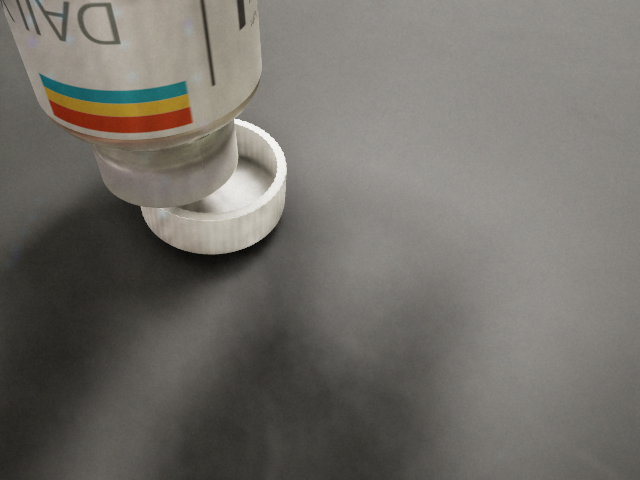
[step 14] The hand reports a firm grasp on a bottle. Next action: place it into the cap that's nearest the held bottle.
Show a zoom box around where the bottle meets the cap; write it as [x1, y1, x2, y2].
[10, 0, 380, 370]
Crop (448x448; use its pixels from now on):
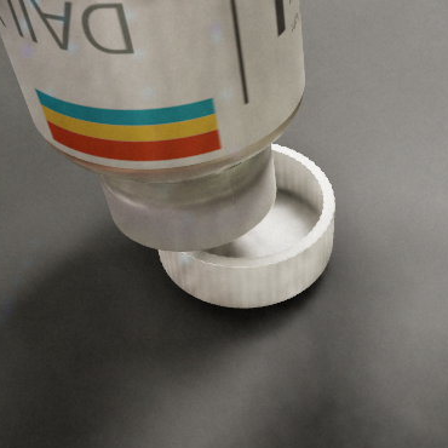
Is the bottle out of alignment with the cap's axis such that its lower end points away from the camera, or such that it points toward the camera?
toward
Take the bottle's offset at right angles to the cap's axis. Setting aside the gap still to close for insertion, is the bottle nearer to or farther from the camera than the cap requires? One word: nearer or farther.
nearer
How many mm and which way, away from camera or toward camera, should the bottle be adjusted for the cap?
0.7 mm away from the camera.
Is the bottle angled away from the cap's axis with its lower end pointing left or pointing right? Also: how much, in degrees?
right, 4°
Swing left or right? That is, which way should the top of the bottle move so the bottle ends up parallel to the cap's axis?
right
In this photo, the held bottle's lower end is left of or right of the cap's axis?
left
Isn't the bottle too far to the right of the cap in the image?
No
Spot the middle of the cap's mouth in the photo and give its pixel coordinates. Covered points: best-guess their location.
(244, 198)
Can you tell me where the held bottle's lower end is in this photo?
(194, 193)
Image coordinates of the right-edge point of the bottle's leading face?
(275, 183)
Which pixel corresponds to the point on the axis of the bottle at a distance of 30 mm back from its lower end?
(167, 69)
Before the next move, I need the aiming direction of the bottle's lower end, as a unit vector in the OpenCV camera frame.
[-0.01, 0.67, 0.74]
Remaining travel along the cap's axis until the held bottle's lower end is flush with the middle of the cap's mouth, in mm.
3.2 mm
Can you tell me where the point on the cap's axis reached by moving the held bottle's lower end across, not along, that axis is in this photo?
(243, 187)
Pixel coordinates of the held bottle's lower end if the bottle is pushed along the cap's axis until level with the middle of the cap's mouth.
(195, 204)
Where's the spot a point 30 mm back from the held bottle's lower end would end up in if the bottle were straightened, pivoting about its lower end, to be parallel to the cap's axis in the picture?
(178, 74)
